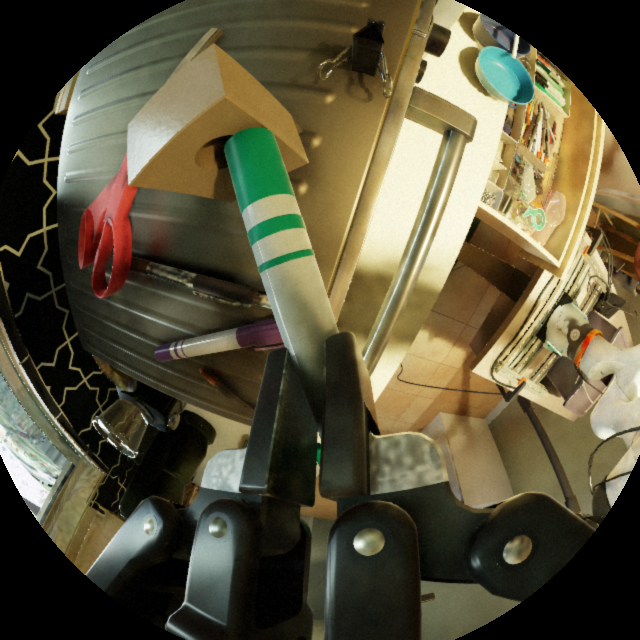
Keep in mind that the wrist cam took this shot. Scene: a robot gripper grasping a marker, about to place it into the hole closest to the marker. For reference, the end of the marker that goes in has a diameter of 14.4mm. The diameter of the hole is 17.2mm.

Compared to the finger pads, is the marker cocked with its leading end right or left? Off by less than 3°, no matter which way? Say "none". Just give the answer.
none

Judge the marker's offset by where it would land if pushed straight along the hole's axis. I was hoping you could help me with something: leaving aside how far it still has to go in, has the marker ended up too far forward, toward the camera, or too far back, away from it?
forward

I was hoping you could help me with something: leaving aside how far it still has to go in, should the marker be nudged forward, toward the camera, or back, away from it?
back

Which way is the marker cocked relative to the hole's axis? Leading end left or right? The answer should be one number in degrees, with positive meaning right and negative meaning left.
-1

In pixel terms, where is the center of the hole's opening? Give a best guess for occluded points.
x=224, y=153

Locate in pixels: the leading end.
x=249, y=142

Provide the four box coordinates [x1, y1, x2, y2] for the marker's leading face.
[224, 126, 273, 157]

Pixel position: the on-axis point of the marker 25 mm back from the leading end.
x=272, y=218

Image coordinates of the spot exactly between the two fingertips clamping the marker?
x=323, y=363

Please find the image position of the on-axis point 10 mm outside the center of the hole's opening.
x=230, y=180

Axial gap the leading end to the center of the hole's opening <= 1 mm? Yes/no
yes

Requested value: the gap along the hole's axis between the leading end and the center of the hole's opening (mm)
0.3

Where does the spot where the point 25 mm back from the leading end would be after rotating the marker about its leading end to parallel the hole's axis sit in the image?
x=271, y=218

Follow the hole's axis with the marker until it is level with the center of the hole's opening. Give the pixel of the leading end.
x=249, y=142

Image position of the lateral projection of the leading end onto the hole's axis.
x=224, y=154
